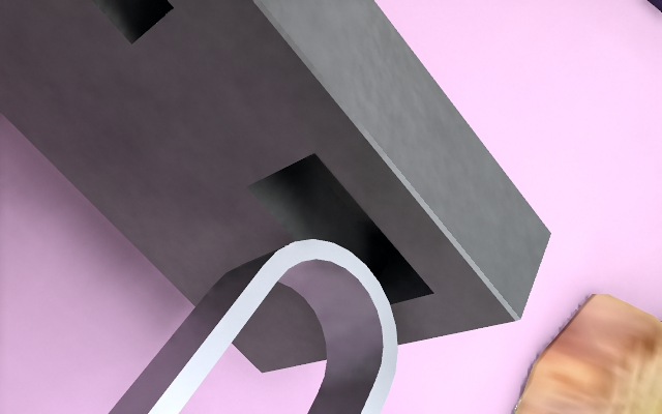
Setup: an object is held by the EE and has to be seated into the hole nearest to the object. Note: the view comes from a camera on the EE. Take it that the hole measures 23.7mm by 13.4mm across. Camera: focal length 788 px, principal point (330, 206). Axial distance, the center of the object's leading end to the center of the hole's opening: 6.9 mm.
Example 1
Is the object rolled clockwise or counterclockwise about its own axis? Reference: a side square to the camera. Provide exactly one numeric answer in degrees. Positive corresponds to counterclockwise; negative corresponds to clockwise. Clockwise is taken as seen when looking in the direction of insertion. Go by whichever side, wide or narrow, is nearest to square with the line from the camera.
-25

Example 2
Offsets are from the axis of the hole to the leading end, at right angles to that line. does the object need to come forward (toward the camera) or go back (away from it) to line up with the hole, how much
back, 2.8 mm

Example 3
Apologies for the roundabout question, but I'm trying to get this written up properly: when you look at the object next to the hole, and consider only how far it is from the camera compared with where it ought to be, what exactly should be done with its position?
Move it farther from the camera

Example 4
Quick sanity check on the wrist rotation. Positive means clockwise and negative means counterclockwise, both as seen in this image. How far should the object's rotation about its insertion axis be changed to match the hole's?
2°

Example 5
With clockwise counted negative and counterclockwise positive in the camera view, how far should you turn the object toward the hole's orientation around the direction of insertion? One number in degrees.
-2°
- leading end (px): (338, 275)
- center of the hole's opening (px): (339, 239)
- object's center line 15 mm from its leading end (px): (277, 375)
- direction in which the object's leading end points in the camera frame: [0.43, -0.64, 0.63]
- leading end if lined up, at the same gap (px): (315, 278)
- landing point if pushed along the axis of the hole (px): (361, 236)
